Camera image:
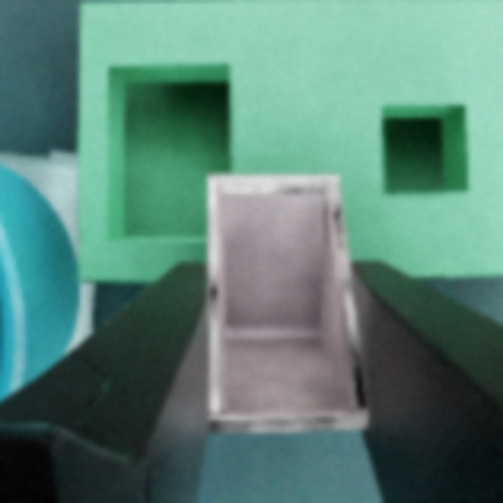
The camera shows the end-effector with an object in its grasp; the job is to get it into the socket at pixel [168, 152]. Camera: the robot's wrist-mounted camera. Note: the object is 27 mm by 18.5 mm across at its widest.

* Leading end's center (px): [271, 263]
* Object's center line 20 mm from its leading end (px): [283, 300]
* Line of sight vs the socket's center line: 7°
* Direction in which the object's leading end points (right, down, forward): [0.01, -0.04, 1.00]
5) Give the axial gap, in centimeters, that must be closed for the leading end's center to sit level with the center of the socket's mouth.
Can't tell exactly from nearly end-on: roughly 0.80 to 2.20 cm. A look from the side would help.
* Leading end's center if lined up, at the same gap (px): [161, 147]
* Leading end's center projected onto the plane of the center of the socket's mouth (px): [269, 259]
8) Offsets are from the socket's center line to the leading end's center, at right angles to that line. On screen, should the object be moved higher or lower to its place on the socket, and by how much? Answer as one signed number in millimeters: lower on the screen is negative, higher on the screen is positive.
+17.1 mm
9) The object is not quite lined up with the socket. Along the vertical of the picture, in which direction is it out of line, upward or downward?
Downward
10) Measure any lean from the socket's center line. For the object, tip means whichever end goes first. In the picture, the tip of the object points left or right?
left
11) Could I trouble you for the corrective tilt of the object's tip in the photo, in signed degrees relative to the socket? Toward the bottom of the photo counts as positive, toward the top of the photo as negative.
+9°
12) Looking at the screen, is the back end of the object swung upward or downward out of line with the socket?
downward
